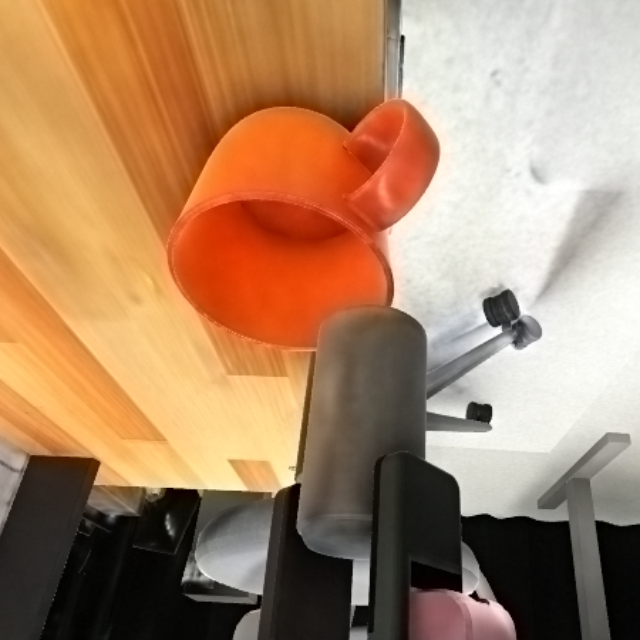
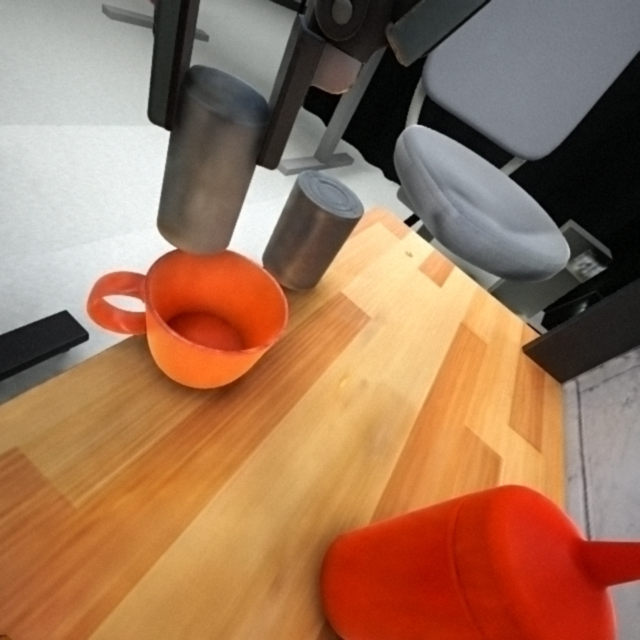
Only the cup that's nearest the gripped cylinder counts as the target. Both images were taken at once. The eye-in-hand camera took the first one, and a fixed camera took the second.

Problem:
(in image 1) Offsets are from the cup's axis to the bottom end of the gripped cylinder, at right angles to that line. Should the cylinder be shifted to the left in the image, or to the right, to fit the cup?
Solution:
It should be shifted to the left.
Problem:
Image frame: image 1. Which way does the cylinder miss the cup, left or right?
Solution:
right
